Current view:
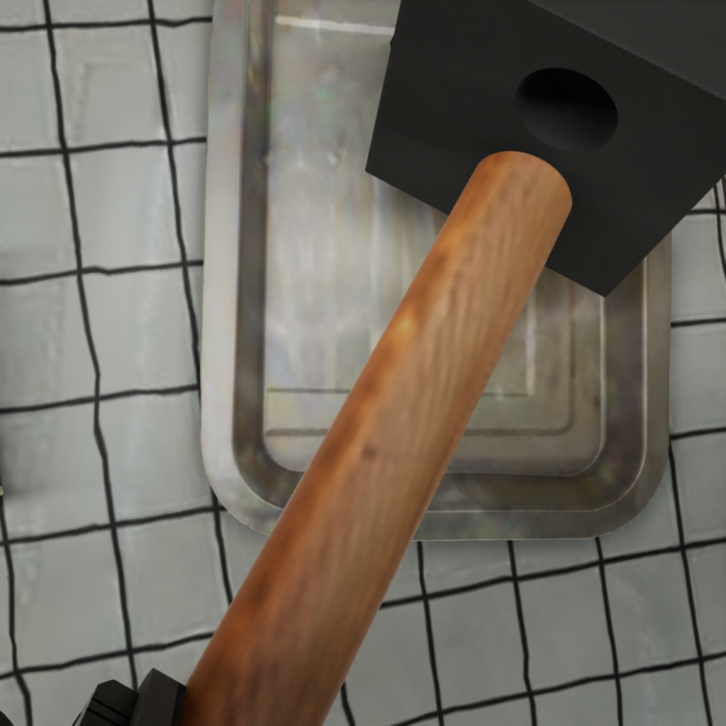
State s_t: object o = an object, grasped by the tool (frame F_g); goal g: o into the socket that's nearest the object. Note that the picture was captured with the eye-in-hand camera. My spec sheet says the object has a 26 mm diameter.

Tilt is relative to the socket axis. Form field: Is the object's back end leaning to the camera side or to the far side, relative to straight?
The back end leans 4° to the camera side.

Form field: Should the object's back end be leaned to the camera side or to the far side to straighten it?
The back end should be leaned 4° to the far side.

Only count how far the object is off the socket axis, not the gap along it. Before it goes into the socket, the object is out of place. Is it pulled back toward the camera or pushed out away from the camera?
Pushed out
